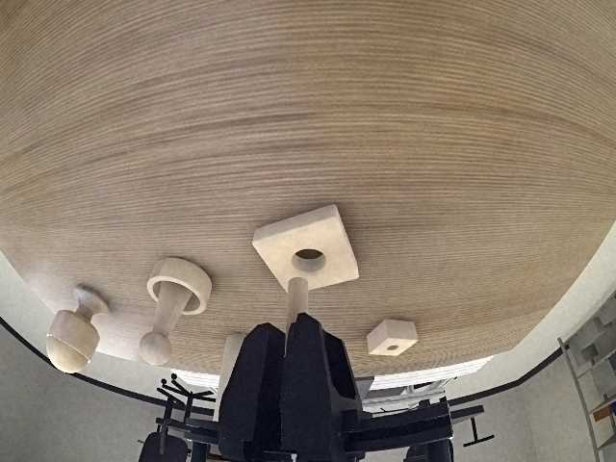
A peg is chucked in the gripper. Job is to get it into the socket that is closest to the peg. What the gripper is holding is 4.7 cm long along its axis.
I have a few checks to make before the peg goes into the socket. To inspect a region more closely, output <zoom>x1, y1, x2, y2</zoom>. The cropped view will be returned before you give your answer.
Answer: <zoom>230, 180, 370, 320</zoom>
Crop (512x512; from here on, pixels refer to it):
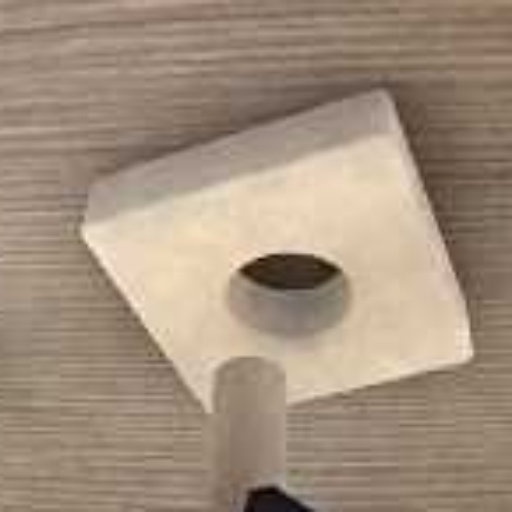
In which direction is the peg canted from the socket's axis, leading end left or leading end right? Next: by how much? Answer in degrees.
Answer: left, 1°
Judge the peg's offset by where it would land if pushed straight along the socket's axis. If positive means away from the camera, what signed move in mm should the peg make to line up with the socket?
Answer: +5 mm
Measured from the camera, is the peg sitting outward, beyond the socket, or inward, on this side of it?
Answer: Inward
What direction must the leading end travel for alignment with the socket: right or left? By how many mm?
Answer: right, 5 mm
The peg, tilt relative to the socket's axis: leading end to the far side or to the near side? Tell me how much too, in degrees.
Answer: near side, 4°
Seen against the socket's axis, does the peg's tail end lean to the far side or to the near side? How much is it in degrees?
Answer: far side, 4°
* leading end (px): (249, 374)
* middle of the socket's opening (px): (289, 300)
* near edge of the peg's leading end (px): (249, 353)
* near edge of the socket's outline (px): (291, 255)
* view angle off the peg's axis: 55°
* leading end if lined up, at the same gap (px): (288, 399)
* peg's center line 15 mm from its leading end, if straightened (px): (245, 477)
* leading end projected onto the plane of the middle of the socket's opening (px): (253, 275)
